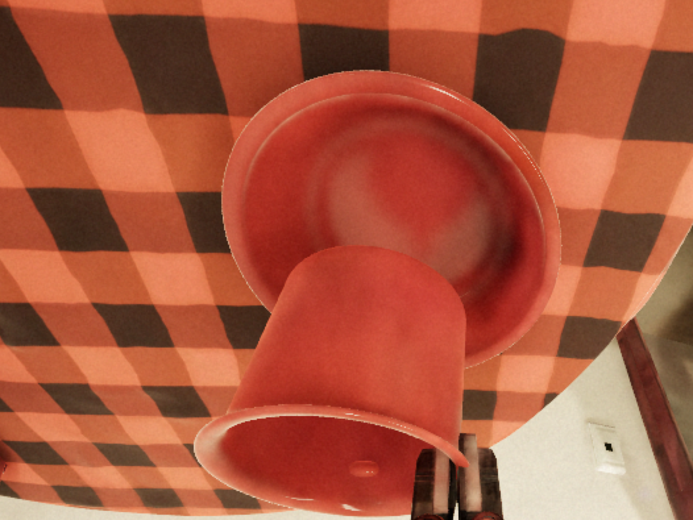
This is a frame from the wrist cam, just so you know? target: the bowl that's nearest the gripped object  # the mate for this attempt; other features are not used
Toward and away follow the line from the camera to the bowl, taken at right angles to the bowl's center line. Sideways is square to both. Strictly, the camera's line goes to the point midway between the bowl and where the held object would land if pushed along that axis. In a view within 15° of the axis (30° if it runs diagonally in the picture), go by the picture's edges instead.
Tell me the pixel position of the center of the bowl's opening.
[399, 263]
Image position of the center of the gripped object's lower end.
[379, 311]
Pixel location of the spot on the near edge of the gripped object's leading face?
[397, 248]
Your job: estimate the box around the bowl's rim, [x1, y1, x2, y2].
[234, 87, 550, 371]
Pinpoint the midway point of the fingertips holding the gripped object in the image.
[456, 448]
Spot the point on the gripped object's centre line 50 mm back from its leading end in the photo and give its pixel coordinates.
[358, 403]
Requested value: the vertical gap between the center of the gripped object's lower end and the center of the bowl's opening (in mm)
31 mm
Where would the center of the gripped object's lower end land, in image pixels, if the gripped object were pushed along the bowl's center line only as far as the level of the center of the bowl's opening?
[390, 275]
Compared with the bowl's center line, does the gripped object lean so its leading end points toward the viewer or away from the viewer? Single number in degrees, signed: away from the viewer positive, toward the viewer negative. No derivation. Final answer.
-9
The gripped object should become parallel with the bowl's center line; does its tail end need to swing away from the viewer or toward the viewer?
toward
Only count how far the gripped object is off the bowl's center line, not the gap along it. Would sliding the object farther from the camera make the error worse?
Yes
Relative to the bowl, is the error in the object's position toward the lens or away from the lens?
Away from the lens
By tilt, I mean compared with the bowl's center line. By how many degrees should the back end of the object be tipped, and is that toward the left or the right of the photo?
2°, toward the left.
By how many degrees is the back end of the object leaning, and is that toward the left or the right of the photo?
2°, toward the right.
